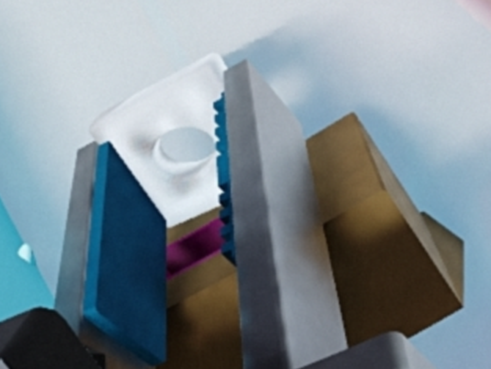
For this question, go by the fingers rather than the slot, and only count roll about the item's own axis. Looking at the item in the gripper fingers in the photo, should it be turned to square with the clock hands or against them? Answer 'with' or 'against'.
against
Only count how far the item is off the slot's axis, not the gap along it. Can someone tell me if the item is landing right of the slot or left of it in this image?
It's landing right of it.
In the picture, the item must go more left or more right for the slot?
More left
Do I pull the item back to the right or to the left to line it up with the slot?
left
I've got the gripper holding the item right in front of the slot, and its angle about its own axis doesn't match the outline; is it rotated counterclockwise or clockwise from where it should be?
It's rotated 13.6° clockwise from where it should be.
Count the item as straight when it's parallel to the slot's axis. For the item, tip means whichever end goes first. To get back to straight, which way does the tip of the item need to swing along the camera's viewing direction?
Away from the camera
